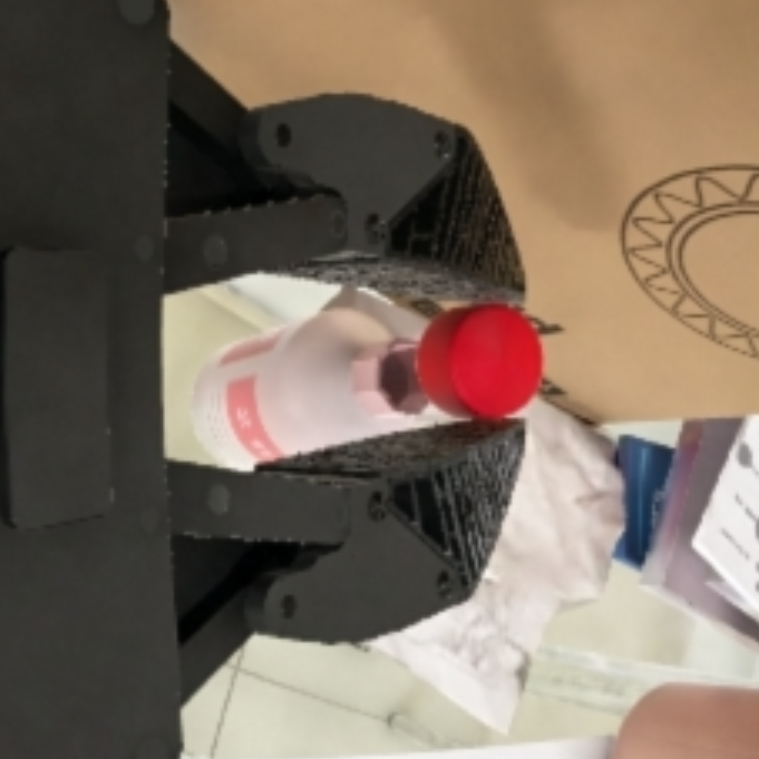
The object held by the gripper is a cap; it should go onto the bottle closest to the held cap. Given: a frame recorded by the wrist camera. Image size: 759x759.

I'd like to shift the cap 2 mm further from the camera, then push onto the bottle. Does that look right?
Not yet. Swing the cap's tail end 4° toward the top of the picture and 6° further from the camera, pivoting on its leading end. Then make that move, and guide it straight on.
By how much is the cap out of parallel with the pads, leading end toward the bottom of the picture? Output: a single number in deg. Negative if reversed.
2
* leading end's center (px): [462, 362]
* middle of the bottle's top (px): [408, 375]
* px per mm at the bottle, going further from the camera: 3.5
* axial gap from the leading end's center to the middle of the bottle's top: 26 mm
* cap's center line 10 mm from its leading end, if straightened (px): [490, 357]
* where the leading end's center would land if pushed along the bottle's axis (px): [399, 374]
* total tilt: 7°
